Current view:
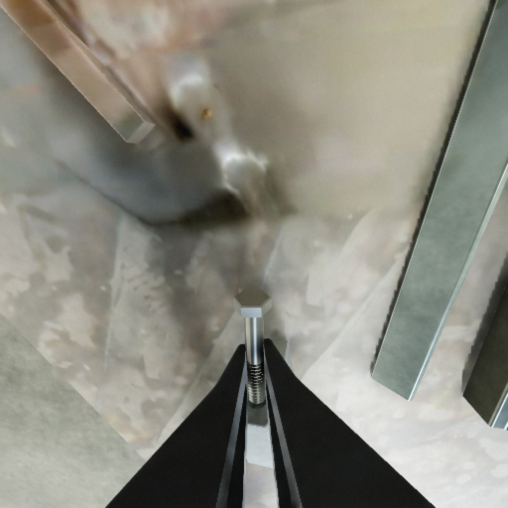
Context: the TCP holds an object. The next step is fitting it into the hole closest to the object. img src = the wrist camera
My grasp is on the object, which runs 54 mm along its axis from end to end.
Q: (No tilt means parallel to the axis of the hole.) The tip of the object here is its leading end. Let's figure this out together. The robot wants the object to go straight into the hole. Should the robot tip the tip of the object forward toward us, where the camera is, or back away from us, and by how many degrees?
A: Forward toward us, 3.9 degrees.
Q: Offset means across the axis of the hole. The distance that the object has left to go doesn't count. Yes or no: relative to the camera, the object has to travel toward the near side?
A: No
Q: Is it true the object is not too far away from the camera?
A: Yes
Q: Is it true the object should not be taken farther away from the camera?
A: No
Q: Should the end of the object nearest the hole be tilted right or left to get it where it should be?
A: right
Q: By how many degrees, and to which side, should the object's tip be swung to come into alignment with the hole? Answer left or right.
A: 8.8 degrees, right
